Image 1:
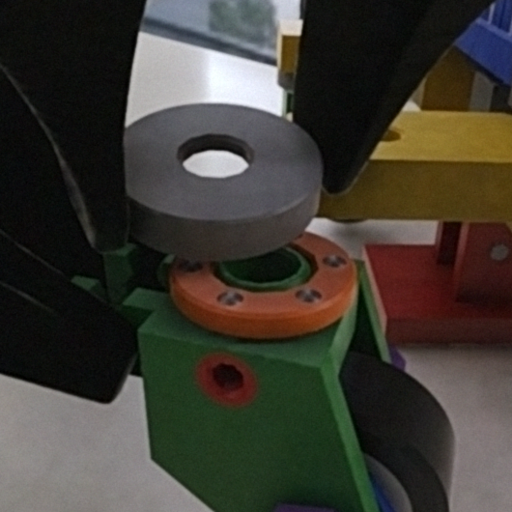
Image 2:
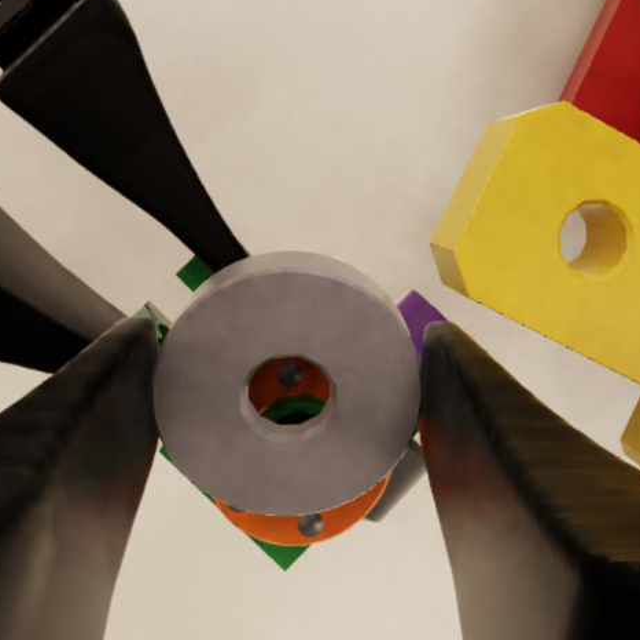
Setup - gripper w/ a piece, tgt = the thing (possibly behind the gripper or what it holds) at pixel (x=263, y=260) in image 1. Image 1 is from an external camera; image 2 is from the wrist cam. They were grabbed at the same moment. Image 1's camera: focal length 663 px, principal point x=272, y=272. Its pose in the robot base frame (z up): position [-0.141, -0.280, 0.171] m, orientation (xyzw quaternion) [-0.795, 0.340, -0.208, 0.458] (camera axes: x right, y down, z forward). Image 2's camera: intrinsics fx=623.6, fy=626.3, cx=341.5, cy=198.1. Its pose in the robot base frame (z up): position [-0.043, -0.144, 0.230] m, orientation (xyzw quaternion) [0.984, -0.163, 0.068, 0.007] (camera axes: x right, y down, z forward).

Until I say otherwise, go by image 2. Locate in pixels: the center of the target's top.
x=301, y=450

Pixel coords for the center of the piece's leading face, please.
x=290, y=370

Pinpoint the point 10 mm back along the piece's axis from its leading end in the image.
x=288, y=397

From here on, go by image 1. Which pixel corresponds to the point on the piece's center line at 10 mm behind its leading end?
x=215, y=156

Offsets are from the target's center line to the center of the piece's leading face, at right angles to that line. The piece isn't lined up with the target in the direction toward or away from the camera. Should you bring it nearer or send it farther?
Nearer

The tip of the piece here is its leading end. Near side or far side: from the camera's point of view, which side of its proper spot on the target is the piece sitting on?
Far side

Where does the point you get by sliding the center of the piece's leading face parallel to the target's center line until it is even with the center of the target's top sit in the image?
x=216, y=228

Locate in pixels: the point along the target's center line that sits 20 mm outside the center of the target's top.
x=264, y=171

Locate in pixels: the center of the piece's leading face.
x=215, y=193

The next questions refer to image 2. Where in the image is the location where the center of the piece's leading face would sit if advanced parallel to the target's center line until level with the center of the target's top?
x=287, y=358

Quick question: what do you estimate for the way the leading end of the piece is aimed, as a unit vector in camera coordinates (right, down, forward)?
[-0.06, -0.21, 0.98]

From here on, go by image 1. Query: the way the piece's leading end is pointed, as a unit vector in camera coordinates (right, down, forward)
[-0.06, 0.73, 0.68]

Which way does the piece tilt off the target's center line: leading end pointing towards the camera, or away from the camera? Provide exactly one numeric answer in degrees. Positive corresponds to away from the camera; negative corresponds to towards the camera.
13.3

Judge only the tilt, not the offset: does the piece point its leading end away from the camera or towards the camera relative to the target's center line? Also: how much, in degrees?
Away, 13.3°

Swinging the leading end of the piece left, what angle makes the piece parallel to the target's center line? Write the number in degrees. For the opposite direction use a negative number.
-1.4

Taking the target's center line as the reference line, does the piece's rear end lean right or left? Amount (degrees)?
Right, 1.4°

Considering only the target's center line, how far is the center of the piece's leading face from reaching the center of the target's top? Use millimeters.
8.7 mm

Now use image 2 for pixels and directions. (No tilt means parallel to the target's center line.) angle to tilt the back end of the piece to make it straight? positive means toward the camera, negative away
+11.7°

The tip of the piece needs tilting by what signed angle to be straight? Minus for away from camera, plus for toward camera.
-11.7°

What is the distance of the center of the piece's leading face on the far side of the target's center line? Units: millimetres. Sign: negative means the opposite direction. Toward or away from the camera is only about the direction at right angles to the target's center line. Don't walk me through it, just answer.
-18.8

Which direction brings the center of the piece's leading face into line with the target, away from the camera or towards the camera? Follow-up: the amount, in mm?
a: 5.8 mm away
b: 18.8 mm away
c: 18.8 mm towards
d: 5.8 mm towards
b
